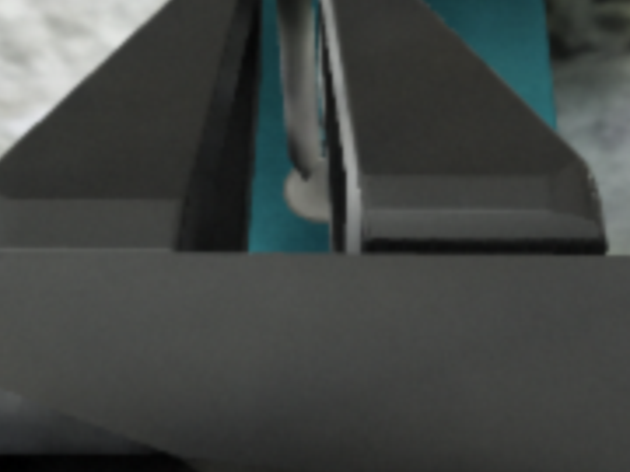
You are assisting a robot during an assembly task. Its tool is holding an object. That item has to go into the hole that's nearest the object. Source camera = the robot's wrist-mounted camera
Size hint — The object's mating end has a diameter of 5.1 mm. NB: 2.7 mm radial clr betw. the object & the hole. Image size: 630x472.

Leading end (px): (306, 179)
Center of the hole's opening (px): (322, 189)
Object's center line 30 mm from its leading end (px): (295, 12)
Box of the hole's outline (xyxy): [287, 161, 357, 218]
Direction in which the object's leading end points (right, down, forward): [0.07, 0.87, 0.50]
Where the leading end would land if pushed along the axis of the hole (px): (307, 187)
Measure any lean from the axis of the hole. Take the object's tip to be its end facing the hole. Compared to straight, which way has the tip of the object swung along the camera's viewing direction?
Toward the camera
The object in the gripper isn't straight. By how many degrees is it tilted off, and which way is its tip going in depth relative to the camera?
15°, tip toward the camera
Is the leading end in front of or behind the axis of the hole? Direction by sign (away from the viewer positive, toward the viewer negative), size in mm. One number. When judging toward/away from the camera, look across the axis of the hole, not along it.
0.4
